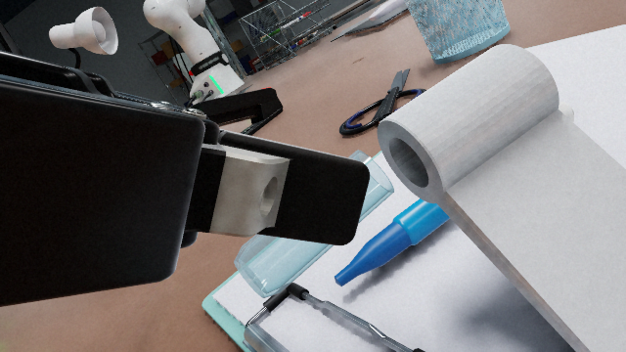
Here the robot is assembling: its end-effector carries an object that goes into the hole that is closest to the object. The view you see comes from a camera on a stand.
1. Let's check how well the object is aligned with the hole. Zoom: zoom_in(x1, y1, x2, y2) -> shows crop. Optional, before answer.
zoom_in(170, 32, 490, 352)
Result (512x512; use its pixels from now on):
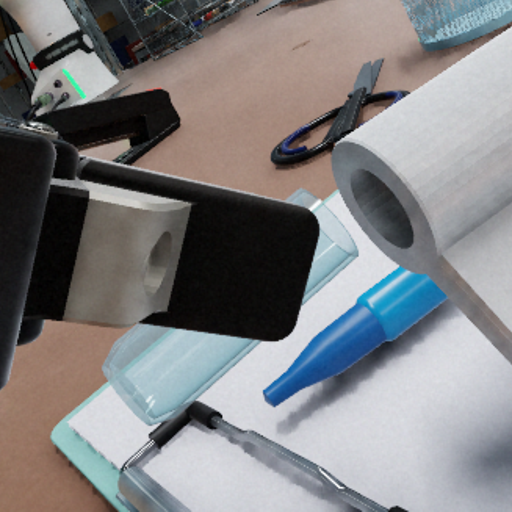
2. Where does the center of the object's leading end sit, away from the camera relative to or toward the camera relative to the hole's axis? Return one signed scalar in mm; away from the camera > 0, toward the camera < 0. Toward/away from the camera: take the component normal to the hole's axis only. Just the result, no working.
-1
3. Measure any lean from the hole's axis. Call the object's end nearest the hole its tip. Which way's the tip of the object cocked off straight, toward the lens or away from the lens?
Toward
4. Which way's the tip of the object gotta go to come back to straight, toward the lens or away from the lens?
Away
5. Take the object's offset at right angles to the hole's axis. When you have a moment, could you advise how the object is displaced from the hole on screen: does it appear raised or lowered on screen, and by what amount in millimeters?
Raised, 3 mm
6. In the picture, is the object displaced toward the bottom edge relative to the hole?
No
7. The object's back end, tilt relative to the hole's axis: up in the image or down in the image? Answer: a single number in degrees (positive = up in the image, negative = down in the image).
-6
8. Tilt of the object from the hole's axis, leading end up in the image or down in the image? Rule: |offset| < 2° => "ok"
Up
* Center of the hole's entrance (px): (380, 209)
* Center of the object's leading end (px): (327, 223)
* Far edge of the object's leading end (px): (319, 228)
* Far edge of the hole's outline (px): (366, 218)
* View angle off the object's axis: 77°
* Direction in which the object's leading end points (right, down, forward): [0.76, -0.64, 0.11]
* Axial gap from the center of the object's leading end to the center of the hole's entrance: 10 mm
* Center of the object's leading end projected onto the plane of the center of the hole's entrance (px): (371, 192)
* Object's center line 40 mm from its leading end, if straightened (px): (133, 356)
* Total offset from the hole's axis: 3 mm
